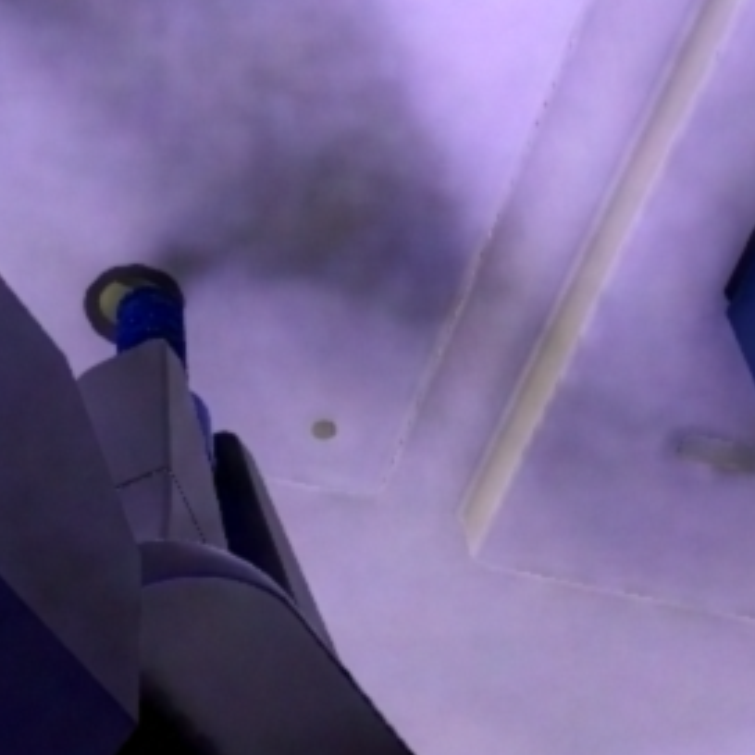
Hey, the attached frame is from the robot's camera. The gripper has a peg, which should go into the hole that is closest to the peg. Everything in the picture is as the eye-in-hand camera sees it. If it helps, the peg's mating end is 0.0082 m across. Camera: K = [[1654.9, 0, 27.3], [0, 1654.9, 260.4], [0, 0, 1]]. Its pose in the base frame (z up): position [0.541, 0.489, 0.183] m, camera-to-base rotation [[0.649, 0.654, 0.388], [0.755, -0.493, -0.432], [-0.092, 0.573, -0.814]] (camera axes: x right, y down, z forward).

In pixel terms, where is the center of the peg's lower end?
[149, 310]
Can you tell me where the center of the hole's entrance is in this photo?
[133, 305]
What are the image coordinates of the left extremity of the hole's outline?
[98, 303]
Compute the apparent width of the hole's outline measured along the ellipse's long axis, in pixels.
70 px
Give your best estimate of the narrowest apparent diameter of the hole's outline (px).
55 px
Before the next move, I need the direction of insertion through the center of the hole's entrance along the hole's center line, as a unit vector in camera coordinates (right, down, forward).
[0.09, -0.57, 0.81]
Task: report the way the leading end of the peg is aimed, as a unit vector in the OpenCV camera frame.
[0.04, -0.59, 0.80]
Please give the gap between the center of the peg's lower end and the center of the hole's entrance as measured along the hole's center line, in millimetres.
5 mm
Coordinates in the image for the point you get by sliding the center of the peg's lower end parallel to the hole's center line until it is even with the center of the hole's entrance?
[151, 284]
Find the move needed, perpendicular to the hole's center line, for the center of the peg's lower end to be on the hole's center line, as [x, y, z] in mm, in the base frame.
[1.2, -3.8, 0.0]
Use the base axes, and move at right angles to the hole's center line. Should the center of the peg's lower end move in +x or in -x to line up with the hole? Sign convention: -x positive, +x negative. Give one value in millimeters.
-1
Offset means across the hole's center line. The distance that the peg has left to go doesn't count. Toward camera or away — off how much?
3 mm toward the camera.
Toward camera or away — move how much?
3 mm away from the camera.
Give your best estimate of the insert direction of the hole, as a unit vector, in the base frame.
[0.00, 0.00, -1.00]
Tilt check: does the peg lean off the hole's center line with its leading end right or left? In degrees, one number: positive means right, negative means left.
-3
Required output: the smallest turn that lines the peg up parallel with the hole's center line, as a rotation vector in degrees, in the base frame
[2, -3, 0]
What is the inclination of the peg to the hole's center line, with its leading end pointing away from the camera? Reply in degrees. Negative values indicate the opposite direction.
-1
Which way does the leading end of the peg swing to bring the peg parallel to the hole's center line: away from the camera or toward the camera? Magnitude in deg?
away, 1 degree
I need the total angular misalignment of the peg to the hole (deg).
3 degrees
